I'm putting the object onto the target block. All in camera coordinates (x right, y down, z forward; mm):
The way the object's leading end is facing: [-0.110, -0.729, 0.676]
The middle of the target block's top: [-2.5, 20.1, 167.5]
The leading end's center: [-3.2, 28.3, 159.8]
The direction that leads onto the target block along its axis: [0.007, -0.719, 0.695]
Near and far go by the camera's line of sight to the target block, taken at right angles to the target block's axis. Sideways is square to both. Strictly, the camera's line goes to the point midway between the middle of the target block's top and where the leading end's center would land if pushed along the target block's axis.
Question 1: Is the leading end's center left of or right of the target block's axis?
Left

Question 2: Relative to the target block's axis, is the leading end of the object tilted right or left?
Left

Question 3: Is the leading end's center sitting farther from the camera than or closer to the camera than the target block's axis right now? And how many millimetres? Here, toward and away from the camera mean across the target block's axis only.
0.2 mm farther

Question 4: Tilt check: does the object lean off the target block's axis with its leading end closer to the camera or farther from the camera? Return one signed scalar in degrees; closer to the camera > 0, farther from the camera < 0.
1.0
